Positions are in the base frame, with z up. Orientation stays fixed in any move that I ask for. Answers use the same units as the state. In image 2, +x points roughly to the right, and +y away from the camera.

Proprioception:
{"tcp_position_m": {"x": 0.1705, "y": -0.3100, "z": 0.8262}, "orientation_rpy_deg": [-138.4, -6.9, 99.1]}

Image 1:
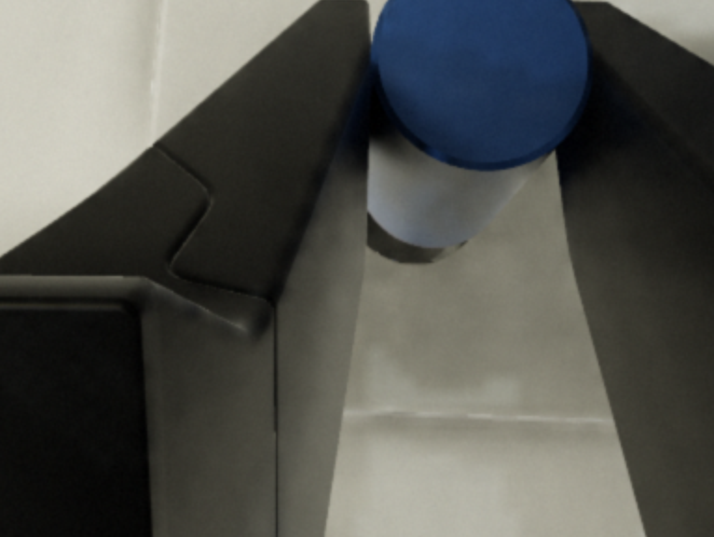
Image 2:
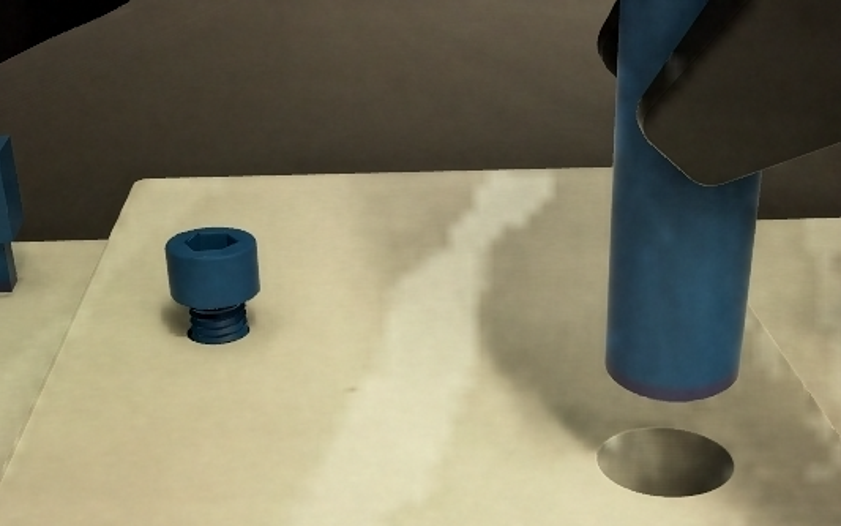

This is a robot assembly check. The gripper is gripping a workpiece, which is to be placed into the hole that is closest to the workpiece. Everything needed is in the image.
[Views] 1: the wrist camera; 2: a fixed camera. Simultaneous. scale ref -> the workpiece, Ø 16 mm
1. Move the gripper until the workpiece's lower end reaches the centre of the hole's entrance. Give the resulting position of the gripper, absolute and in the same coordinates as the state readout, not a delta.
{"x": 0.1706, "y": -0.3096, "z": 0.8131}
